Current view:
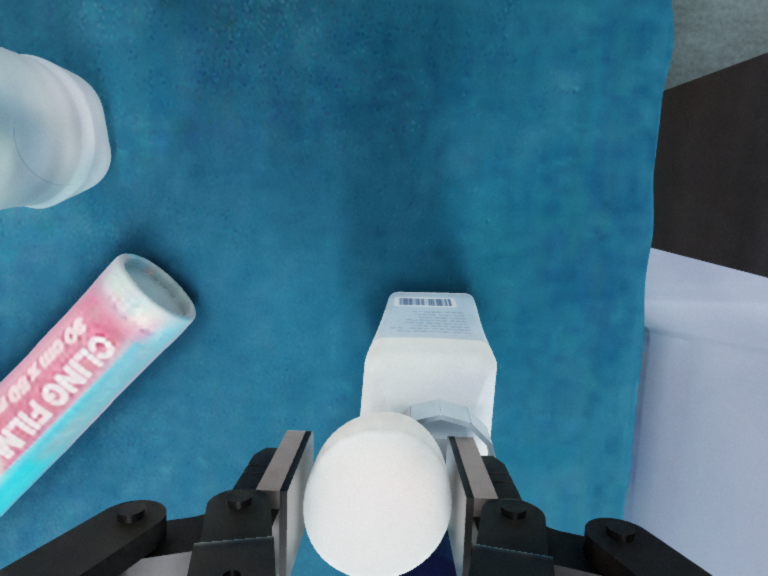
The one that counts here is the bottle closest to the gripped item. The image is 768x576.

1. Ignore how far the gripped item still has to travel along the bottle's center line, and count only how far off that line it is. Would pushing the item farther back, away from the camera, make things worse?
No
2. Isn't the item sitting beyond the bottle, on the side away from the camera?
No
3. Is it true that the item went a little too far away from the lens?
No
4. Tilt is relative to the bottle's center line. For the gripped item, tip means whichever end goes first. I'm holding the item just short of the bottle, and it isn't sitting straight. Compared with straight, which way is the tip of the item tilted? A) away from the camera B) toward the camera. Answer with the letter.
A
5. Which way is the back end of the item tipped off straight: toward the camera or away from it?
The back end is tipped toward the camera.
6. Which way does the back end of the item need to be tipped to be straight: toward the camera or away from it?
The back end needs to be tipped away from the camera.
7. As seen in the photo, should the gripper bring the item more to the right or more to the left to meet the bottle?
It should bring it more to the right.
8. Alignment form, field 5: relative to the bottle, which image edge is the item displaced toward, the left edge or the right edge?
Left edge
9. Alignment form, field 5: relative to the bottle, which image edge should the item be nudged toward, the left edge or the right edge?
Right edge
